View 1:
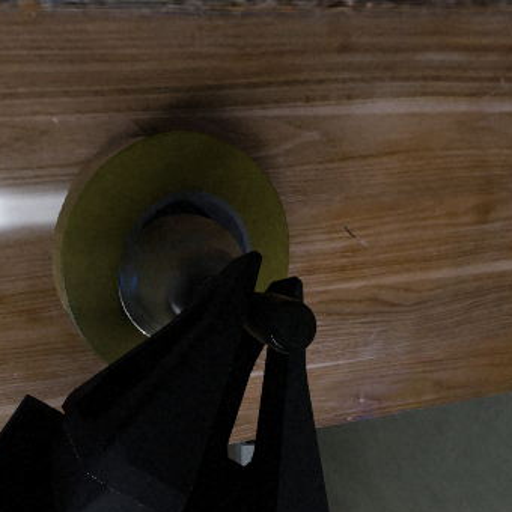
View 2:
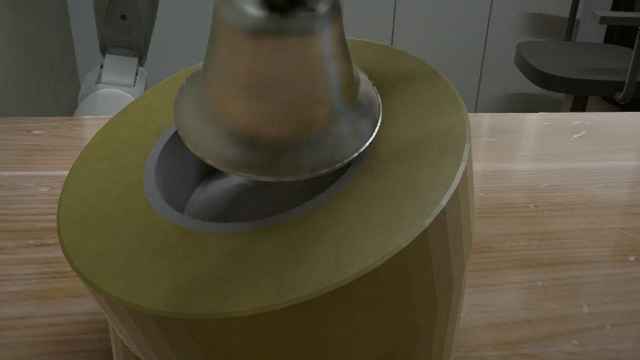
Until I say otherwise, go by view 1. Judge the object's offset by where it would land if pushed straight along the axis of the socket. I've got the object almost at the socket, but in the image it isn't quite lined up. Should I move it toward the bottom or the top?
top
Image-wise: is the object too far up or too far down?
Too far down
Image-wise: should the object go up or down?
Up
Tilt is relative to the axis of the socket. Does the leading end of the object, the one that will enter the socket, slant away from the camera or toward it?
away
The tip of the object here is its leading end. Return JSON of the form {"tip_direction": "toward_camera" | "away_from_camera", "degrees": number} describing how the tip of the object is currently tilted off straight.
{"tip_direction": "away_from_camera", "degrees": 15}
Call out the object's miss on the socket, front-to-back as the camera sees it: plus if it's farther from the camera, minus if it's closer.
-7 mm
